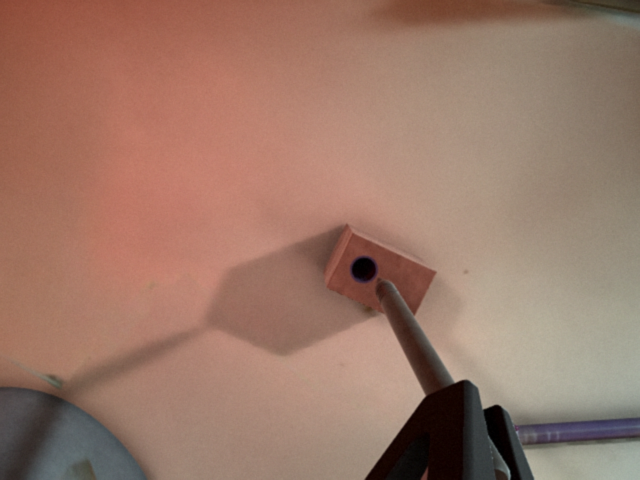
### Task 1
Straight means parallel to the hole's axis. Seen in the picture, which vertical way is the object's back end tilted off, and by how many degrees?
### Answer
Down, 4.1°

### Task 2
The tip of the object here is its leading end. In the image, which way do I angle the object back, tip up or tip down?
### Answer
Tip down

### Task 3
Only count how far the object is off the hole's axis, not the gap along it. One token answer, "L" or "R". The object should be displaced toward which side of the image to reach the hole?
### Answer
L

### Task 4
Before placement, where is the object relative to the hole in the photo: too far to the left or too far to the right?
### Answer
It's too far to the right.

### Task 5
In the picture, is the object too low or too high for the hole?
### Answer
It's too low in the picture.
